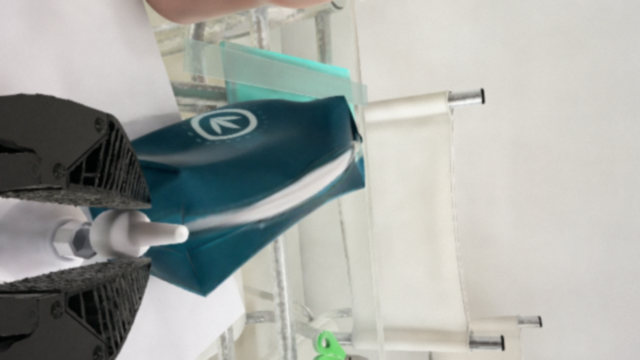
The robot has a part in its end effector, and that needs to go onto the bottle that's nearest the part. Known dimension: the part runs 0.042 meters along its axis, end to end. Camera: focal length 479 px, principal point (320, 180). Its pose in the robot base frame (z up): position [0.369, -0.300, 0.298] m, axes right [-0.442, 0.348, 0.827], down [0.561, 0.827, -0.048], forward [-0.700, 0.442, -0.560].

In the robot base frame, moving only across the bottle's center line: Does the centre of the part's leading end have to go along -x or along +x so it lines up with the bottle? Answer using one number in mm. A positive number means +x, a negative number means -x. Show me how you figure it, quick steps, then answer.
Move toward the bottom of the picture ≈ 2.8 mm, along [0.66, 0.75, 0.00]
Move to the far side ≈ -6.7 mm, along [-0.75, 0.66, 0.00]
x: 2.8 × 0.66 + -6.7 × -0.75 = 6.9 mm
Answer: 6.9
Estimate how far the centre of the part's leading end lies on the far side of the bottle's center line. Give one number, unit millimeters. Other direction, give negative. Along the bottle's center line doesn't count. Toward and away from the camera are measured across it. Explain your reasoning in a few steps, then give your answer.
Leading end at (111, 234), bottle at (87, 240)
Gap along the axis ≈ 5.3 mm
Pushed straight on, it lands at (103, 234)
Its miss has a component of 16.0 px to the far side
Scale that way ≈ 2.39 px/mm
Offset = 16.0 / 2.39 = 6.7 mm
Answer: 6.7
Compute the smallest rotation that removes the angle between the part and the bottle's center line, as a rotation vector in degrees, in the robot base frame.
[-1, 1, 0]
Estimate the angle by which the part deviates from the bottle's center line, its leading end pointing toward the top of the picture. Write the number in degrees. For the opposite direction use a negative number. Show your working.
Leading end at (111, 234)
30 mm back along its center line: (160, 233)
If it were straight, that would be at (160, 235)
The difference has a component of 1.6 px toward the top of the picture
At about 2.8 px/mm, that's 1.6 / 2.8 = 0.6 mm
Its rear end leans asin(0.6 / 30) = 1° that way, so its leading end points toward the bottom of the picture
Answer: -1
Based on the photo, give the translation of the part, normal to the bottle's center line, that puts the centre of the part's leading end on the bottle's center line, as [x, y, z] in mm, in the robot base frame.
[6.9, -2.4, 0.0]
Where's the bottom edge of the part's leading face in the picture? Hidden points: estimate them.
(109, 259)
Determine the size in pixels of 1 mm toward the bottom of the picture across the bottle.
2.6
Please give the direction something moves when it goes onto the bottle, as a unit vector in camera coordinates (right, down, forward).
[-0.83, 0.05, 0.56]
